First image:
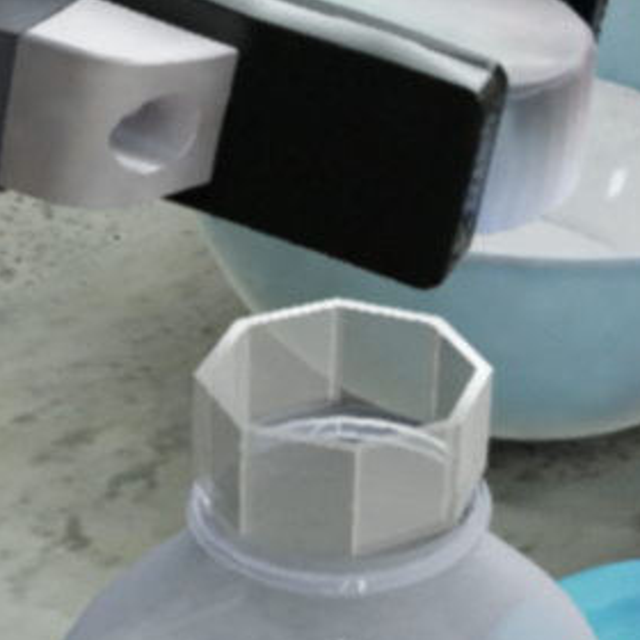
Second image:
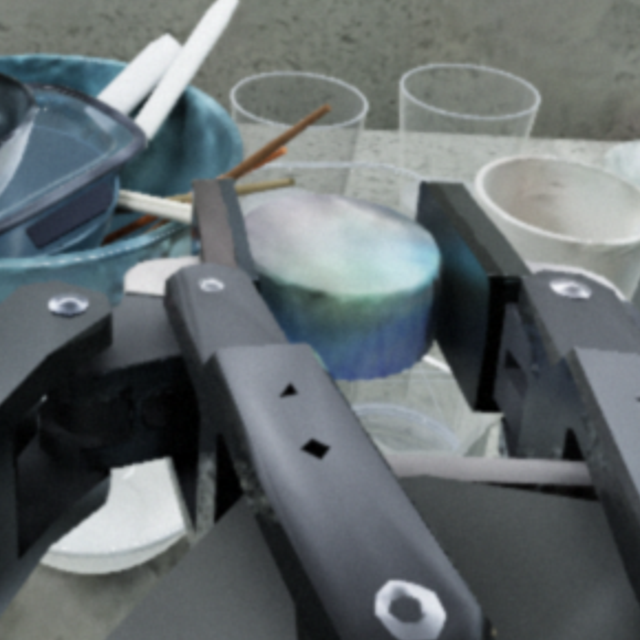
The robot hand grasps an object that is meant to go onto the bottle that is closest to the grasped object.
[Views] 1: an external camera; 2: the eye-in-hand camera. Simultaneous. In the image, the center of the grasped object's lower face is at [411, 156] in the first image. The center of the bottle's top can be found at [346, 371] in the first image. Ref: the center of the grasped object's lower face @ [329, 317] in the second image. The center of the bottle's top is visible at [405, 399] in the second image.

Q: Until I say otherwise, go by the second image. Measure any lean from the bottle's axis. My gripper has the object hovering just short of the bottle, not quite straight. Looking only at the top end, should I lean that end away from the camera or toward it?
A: Toward the camera.
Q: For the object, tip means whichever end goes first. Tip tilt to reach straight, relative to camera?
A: 3.1° away from the camera.
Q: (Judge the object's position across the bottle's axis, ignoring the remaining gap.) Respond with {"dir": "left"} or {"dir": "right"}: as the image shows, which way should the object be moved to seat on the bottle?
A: {"dir": "right"}
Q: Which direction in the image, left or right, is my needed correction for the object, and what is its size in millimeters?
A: Right, 14 mm
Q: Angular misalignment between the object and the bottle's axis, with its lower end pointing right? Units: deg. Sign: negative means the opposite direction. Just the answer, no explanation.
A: 0.6
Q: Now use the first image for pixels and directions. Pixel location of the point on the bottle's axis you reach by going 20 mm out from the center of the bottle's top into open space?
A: [353, 189]
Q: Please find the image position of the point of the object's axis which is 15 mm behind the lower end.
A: [426, 20]
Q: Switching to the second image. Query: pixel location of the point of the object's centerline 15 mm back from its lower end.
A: [338, 240]
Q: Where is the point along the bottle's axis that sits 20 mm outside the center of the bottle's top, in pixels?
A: [420, 307]
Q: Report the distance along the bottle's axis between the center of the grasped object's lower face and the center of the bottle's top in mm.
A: 17 mm
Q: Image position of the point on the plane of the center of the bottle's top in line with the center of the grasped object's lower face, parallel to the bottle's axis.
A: [320, 394]
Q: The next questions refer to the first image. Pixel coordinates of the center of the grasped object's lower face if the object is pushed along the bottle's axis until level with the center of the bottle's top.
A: [403, 304]
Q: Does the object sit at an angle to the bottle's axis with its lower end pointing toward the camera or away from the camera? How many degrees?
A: away, 1.3 deg
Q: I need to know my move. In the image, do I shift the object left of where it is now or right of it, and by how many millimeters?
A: Left of it, 5 mm
